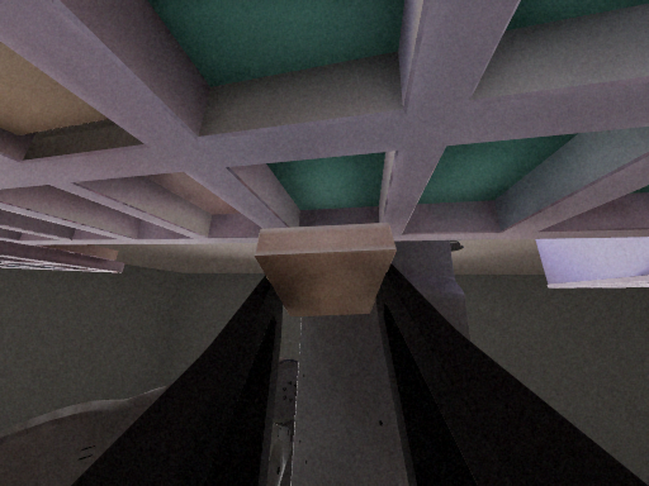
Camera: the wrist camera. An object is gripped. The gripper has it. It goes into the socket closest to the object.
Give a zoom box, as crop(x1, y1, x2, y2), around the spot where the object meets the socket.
crop(140, 40, 480, 380)
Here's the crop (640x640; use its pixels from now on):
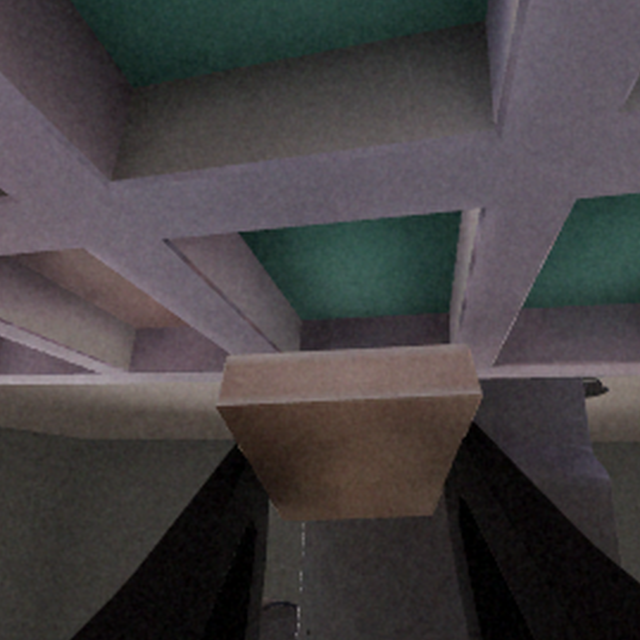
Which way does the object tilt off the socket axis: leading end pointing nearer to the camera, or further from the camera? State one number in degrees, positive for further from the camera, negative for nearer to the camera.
+21
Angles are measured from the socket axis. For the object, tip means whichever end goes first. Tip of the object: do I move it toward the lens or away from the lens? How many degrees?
Toward the lens, 21°
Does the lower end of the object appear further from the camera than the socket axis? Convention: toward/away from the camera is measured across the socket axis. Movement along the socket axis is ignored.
yes
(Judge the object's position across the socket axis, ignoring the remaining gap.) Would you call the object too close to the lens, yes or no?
No
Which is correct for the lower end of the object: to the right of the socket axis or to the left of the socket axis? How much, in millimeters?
right, 0.8 mm
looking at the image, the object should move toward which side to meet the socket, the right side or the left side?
the left side
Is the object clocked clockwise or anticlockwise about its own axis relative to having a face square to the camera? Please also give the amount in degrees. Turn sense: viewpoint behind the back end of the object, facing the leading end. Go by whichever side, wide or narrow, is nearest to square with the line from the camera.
anticlockwise, 1°
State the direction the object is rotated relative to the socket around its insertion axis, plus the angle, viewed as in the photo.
clockwise, 8°
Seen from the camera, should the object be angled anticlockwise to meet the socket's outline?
Yes
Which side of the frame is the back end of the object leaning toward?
Right
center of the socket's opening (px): [351, 321]
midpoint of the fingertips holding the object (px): [352, 443]
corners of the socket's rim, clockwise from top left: [164, 240], [483, 208], [452, 364], [297, 368]
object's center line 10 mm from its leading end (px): [353, 477]
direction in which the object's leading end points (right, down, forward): [-0.02, -0.80, 0.59]
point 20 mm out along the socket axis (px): [348, 424]
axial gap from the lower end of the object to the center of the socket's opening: 19.5 mm
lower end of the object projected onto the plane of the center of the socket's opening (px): [355, 343]
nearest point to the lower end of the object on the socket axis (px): [348, 421]
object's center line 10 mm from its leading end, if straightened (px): [350, 481]
